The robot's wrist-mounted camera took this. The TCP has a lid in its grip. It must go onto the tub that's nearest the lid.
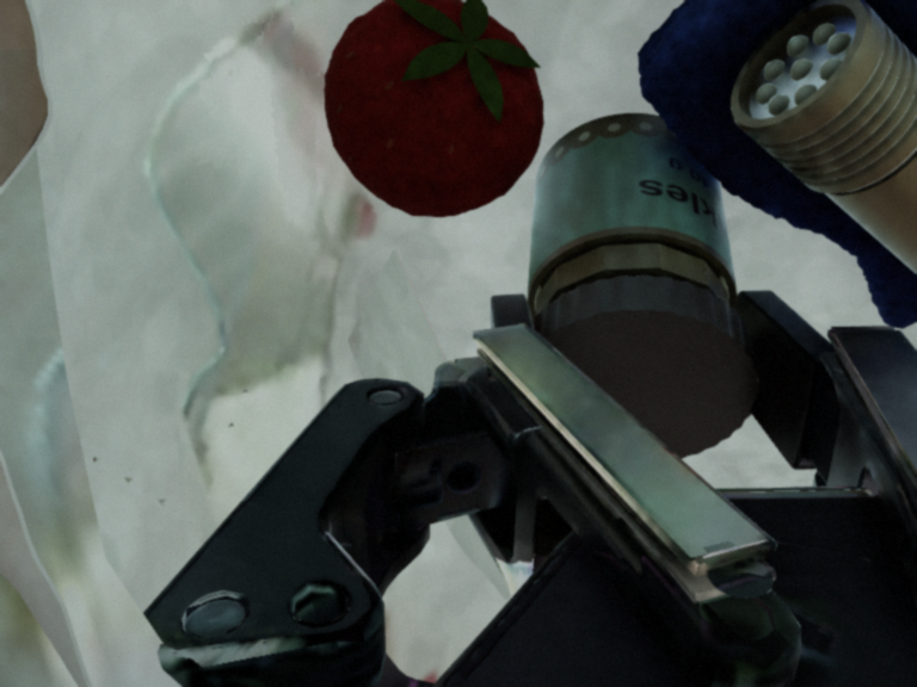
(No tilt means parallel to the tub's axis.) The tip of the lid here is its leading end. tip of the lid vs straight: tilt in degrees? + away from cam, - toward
+6.3°
